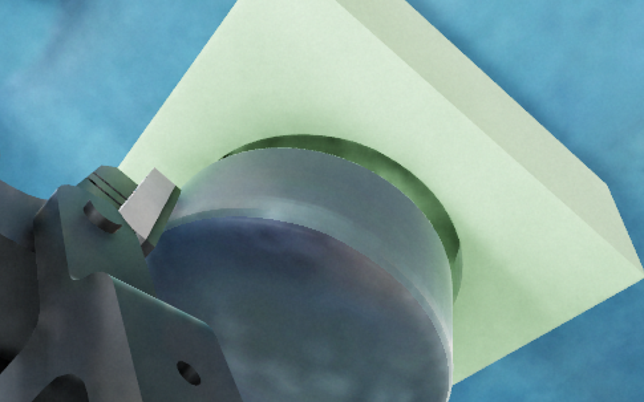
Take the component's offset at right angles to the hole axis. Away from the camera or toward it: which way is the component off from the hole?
toward
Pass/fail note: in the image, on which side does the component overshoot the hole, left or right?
Left
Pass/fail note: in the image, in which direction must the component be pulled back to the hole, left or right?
Right
